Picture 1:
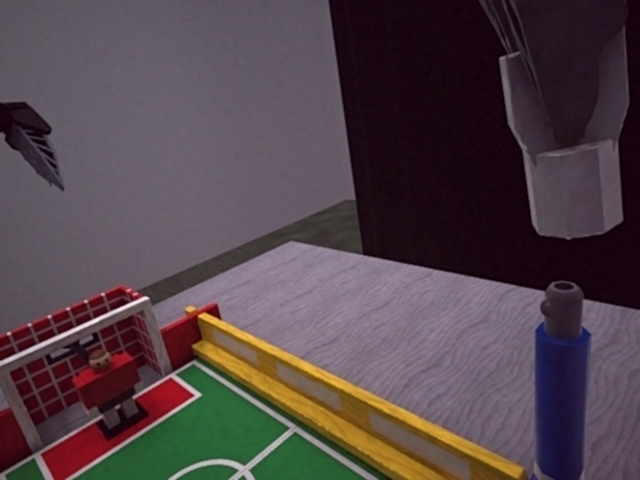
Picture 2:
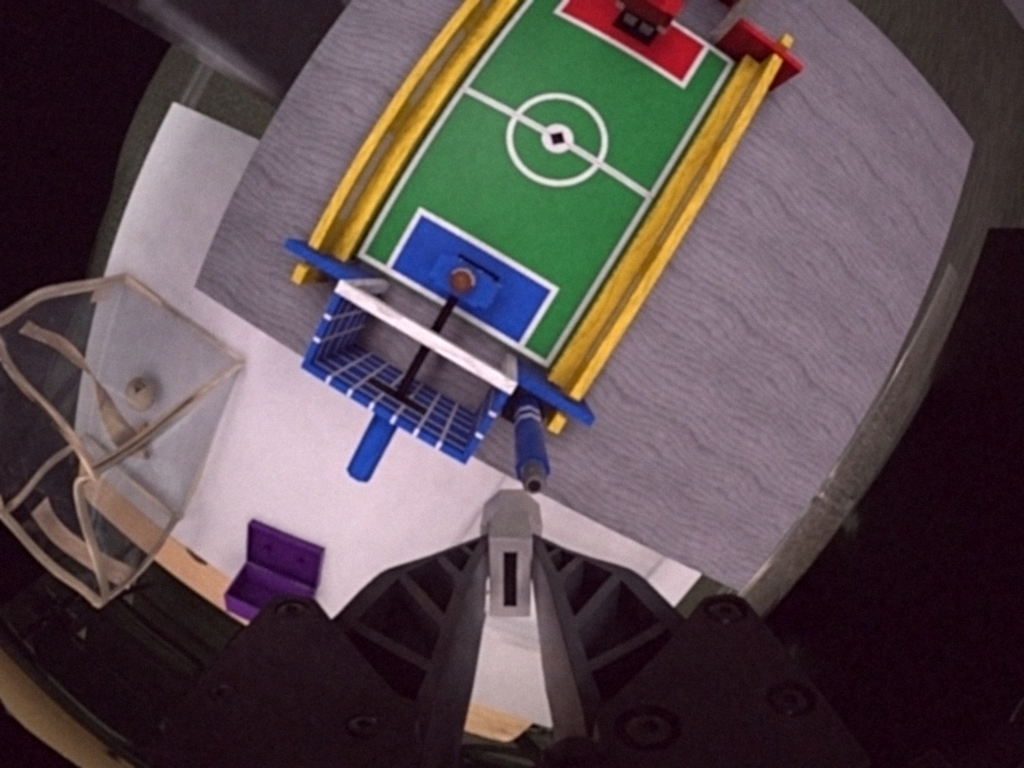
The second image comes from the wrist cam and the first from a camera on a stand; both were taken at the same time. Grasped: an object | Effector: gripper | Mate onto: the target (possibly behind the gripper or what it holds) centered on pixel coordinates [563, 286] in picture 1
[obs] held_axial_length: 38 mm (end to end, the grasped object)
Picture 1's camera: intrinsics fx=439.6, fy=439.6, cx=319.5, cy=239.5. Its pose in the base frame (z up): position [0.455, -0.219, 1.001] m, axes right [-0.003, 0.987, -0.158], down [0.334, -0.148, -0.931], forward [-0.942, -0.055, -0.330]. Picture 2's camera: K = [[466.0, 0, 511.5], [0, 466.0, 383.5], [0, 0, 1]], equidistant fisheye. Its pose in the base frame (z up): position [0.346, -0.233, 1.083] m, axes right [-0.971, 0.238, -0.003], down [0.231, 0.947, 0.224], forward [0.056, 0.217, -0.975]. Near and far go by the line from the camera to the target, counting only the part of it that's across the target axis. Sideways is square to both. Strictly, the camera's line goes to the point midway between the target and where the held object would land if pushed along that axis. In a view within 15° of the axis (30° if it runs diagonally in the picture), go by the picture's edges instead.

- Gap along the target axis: 19 mm
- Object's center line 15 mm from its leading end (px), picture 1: (568, 157)
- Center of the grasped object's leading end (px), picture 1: (575, 223)
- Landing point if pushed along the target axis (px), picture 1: (572, 300)
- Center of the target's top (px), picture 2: (534, 486)

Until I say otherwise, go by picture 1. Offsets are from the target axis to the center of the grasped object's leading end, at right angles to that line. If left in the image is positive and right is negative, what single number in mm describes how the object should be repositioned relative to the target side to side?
+2 mm

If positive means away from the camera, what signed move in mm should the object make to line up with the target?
+7 mm

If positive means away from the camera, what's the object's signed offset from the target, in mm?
-7 mm
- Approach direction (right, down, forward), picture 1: [0.16, 0.93, 0.33]
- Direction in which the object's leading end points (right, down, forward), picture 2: [0.01, -0.11, 0.99]
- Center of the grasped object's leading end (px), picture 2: (511, 514)

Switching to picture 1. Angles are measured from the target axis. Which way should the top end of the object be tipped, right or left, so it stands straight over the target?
It should be tipped right.

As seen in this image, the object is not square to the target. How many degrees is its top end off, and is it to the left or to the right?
6 degrees, to the left
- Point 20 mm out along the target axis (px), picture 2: (537, 515)
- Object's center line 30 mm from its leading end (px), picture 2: (510, 562)
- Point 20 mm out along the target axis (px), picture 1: (566, 209)
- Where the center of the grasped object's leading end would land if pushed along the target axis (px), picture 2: (512, 486)

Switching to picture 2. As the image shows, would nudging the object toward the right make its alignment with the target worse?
No

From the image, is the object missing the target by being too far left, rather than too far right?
Yes
